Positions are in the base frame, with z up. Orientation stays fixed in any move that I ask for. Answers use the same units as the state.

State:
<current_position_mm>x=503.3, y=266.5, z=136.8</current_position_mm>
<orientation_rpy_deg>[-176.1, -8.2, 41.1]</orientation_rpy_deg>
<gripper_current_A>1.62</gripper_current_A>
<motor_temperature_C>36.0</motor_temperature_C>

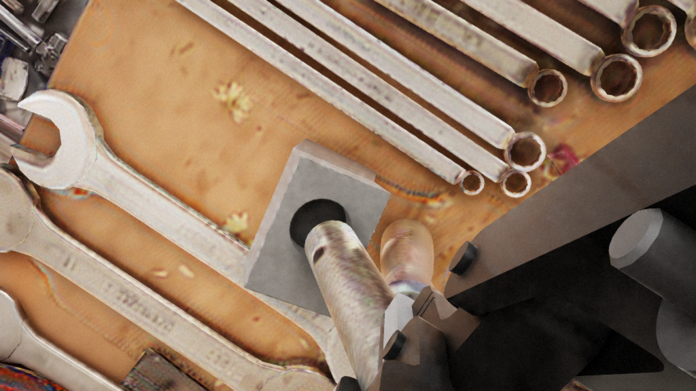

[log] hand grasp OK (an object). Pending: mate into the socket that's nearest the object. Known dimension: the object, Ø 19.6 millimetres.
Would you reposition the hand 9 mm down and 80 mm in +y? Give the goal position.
x=503.3, y=346.5, z=127.8
